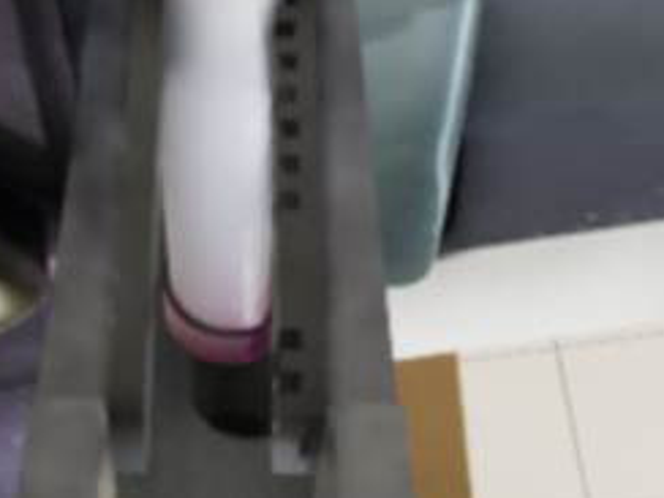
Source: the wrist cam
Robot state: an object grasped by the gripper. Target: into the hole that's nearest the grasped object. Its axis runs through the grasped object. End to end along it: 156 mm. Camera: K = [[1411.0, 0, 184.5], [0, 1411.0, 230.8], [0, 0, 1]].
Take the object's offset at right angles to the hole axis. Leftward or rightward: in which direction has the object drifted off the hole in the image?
Leftward
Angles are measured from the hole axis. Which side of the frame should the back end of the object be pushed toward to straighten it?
Left
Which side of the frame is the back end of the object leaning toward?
Right
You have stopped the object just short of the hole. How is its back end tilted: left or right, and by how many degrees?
Right, 3.7°
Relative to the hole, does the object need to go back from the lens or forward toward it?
Forward toward the lens, 2 mm.
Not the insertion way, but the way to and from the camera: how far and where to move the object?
2 mm closer to the camera
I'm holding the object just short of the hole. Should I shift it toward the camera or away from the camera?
I should shift it toward the camera.
